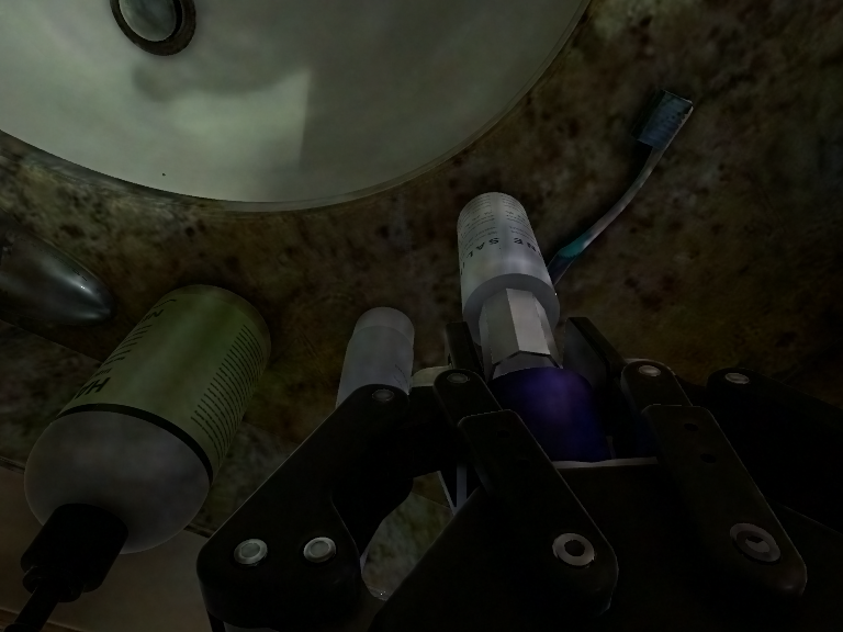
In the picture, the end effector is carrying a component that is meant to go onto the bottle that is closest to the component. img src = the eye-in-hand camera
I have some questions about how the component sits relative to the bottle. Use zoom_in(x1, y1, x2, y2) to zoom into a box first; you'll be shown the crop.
zoom_in(460, 310, 620, 470)
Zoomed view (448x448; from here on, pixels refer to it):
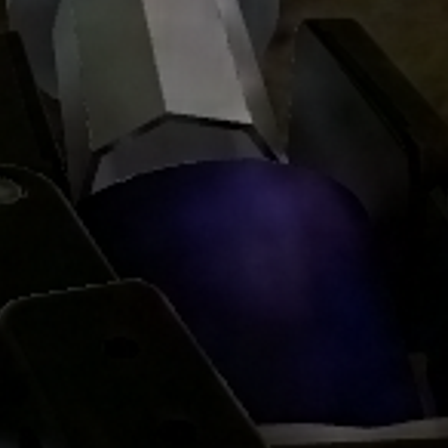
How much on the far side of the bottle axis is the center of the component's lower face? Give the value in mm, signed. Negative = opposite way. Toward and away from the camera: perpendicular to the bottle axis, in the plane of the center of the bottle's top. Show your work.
Leading end at (199, 254), bottle at (183, 198)
Gap along the axis ≈ 6.6 mm
Pushed straight on, it lands at (189, 212)
Its miss has a component of 15.6 px away from the camera
Scale that way ≈ 7.0 px/mm
Offset = 15.6 / 7.0 = 2.2 mm
So: 2.2
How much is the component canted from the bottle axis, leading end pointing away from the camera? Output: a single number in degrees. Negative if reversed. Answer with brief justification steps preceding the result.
If it were straight, the component would be seen about 44° from end-on
It's seen about 59° from end-on
Its back end leans 59 - 44 = 15° away from the camera, so its leading end points towards the camera
So: -15
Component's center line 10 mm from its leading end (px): (216, 340)
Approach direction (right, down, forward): [0.03, -0.55, 0.84]
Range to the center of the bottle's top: 15.9 cm
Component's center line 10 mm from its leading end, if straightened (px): (214, 324)
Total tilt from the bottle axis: 15°
